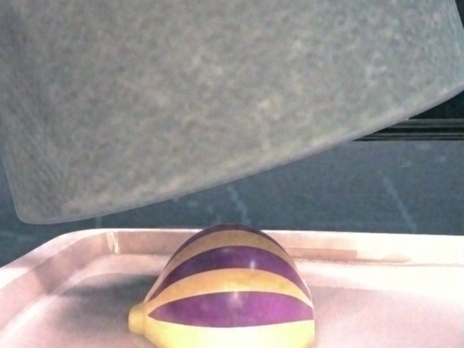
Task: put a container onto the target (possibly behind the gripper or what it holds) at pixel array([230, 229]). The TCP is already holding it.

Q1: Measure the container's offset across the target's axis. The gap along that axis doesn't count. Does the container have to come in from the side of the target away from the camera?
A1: Yes

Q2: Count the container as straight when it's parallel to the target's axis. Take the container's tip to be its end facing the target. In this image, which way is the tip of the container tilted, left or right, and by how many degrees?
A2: Right, 16 degrees
